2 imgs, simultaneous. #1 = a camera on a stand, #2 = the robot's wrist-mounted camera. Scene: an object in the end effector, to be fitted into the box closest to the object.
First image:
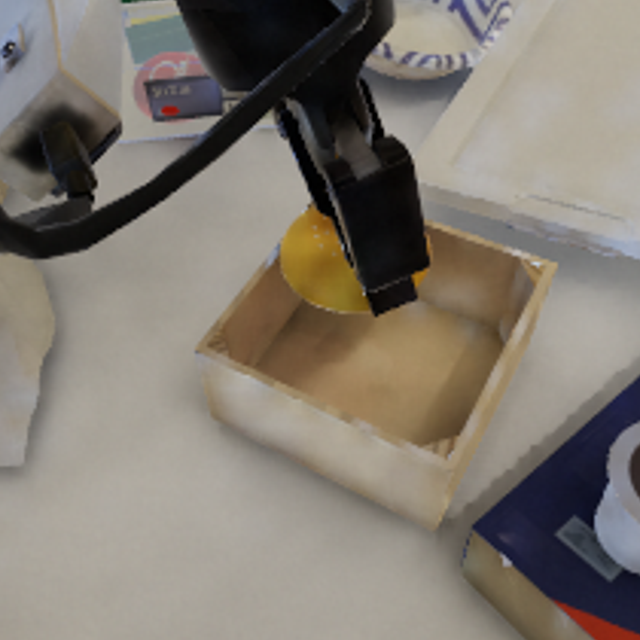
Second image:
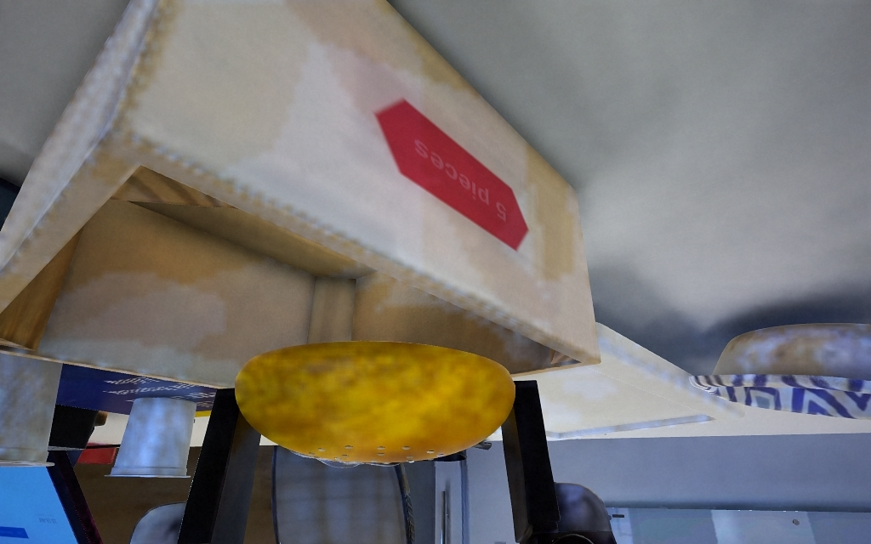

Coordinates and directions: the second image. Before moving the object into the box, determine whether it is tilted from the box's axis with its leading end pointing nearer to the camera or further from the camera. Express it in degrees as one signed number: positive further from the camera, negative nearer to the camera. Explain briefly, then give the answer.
If it were straight, the object would be seen about 78° from end-on
It's seen about 77° from end-on
Its back end leans 78 - 77 = 1° nearer to the camera, so its leading end points further from the camera
Answer: 1
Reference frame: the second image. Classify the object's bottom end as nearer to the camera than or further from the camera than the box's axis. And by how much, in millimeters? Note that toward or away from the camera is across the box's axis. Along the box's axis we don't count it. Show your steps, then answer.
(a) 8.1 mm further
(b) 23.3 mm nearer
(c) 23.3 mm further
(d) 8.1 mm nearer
The second image: leading end at (380, 377), box at (289, 353)
The first image: leading end at (354, 259), box at (378, 306)
Let g be the gap along the axis, d the offset away from the second image's camera, and s the offset to the right in the second image
s ≈ 26.1 mm
In the second image it looks 4.2 mm out along the axis: 0.97 g + 0.25 d - 0.02 s = 4.2
In the first image it looks -14.1 mm across the axis (right is positive): 0.97 d - 0.24 s = -14.1
Solving: g = 7.0 mm, d = -8.1 mm
Answer: d
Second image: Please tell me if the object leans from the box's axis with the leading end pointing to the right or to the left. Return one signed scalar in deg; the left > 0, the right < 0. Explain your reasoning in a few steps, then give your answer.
Leading end at (380, 377)
20 mm back along its center line: (376, 453)
If it were straight, that would be at (375, 453)
The difference has a component of 0.9 px to the right
At about 3.84 px/mm, that's 0.9 / 3.84 = 0.2 mm
Its back end leans asin(0.2 / 20) = 1° that way, so its leading end points to the left
Answer: 1
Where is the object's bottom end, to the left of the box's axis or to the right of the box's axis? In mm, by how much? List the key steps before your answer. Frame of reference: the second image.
Leading end at (380, 377), box at (289, 353)
Gap along the axis ≈ 7.1 mm
Pushed straight in, it lands at (381, 352)
Its miss has a component of 92.2 px to the right
Scale that way ≈ 3.54 px/mm
Offset = 92.2 / 3.54 = 26.0 mm
Answer: Right, 26.0 mm
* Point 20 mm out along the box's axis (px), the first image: (381, 278)
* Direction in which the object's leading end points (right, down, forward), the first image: [0.10, 0.59, 0.80]
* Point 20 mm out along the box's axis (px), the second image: (278, 424)
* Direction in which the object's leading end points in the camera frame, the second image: [0.00, -0.90, 0.44]
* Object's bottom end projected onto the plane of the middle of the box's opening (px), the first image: (353, 269)
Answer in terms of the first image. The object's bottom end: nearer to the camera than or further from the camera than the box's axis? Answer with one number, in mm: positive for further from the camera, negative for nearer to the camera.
23.7
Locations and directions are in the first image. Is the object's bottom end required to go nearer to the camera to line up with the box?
Yes
